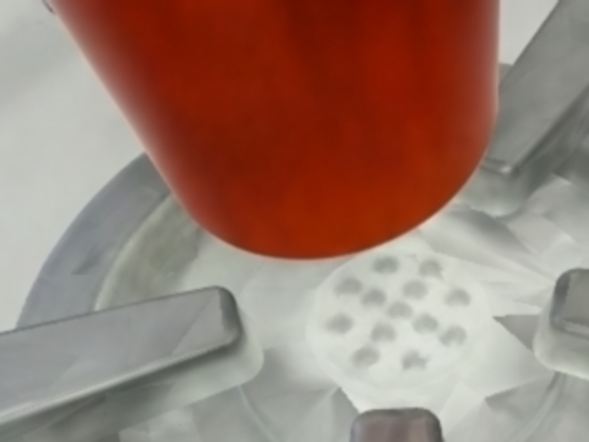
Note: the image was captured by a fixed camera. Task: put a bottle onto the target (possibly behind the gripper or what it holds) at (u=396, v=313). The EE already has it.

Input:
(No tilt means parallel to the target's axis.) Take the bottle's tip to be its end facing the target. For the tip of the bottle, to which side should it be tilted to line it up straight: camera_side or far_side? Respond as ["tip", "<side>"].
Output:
["tip", "camera_side"]
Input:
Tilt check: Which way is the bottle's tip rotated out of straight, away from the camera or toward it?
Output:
The tip is rotated 4.5° away from the camera.
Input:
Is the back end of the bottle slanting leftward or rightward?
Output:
It slants leftward.
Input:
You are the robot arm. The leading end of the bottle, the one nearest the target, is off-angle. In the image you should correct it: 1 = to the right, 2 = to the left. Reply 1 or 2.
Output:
2
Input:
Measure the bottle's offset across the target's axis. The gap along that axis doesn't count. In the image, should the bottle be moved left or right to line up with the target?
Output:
Right
